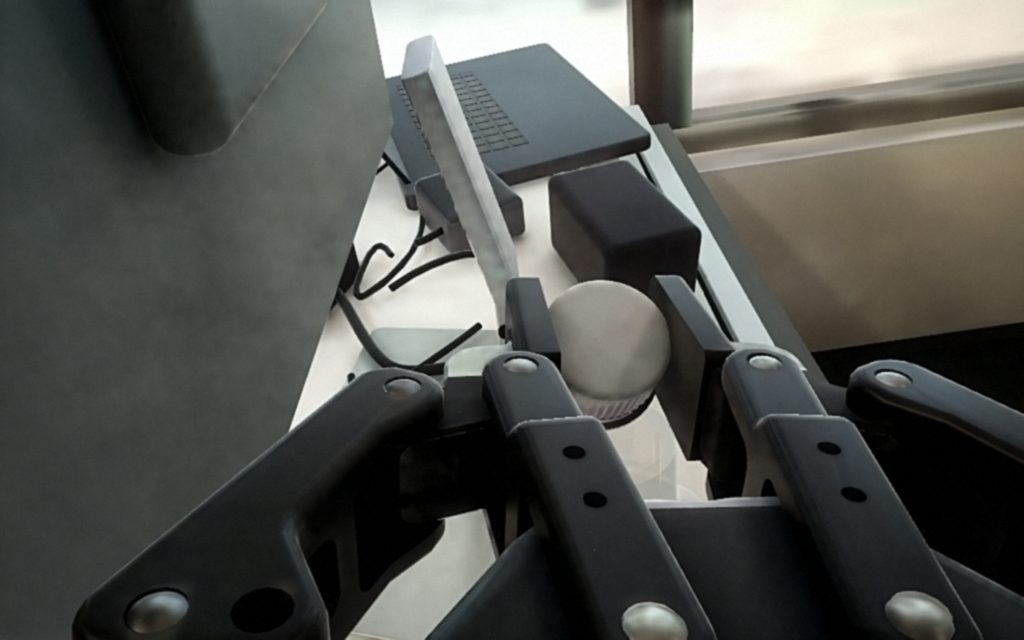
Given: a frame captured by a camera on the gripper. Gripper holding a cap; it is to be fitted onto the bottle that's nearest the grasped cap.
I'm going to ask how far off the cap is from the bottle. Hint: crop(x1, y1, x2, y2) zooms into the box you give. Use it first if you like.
crop(460, 170, 800, 510)
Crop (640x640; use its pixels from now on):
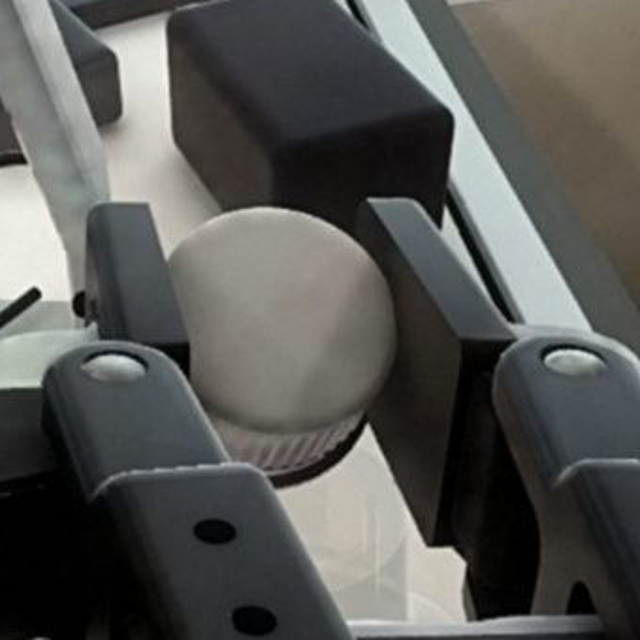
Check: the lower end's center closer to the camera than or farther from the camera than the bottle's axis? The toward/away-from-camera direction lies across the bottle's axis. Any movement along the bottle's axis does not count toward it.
farther
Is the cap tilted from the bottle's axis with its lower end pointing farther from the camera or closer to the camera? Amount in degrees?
29 deg farther
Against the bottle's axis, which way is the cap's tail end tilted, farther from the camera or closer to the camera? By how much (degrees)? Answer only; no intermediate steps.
29 deg closer
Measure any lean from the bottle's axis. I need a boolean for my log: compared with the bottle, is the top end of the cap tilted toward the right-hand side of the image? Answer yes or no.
yes
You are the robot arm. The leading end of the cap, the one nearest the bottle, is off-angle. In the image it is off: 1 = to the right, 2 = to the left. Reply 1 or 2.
2
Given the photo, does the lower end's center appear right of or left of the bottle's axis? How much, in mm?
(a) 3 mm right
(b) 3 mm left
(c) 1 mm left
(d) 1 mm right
b
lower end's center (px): [250, 374]
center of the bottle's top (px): [288, 514]
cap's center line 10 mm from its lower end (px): [266, 338]
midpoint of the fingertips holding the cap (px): [245, 278]
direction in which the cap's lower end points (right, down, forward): [-0.08, 0.44, 0.90]
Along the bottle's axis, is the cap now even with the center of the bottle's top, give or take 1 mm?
no
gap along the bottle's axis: 18 mm
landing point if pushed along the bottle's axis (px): [259, 495]
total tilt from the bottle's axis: 31 deg
